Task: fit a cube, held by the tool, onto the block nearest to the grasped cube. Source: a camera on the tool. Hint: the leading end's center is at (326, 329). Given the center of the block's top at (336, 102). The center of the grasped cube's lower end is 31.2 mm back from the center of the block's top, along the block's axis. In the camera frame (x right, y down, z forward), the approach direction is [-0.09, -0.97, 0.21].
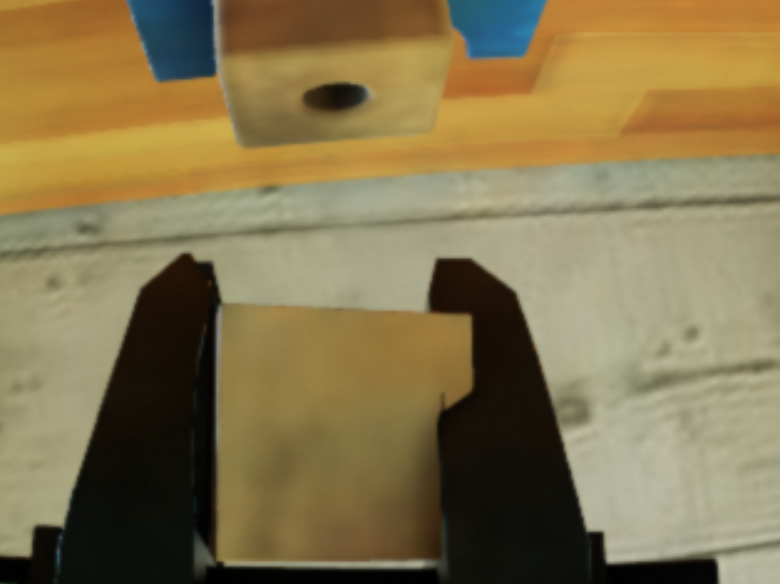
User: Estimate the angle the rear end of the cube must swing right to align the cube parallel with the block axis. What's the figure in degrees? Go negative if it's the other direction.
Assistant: 5
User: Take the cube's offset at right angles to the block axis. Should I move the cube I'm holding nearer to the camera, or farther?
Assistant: I should move it nearer.
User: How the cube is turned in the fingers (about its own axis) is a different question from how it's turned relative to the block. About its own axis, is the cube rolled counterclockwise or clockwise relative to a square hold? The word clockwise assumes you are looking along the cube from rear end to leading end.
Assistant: clockwise
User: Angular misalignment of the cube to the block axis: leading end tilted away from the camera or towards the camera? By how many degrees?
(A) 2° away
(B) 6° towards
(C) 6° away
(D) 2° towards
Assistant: D
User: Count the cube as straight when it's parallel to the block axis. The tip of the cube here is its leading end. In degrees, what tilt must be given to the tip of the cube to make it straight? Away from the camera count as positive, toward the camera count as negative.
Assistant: +2°
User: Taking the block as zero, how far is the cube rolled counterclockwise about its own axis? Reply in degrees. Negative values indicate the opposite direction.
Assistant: -11
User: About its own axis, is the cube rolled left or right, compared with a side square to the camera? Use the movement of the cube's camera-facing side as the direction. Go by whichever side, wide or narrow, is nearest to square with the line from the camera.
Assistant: right
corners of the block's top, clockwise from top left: (213, 61), (457, 42), (435, 137), (237, 153)
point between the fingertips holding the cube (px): (324, 300)
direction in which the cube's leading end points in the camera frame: [0.01, -0.99, 0.17]
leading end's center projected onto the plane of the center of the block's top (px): (306, 110)
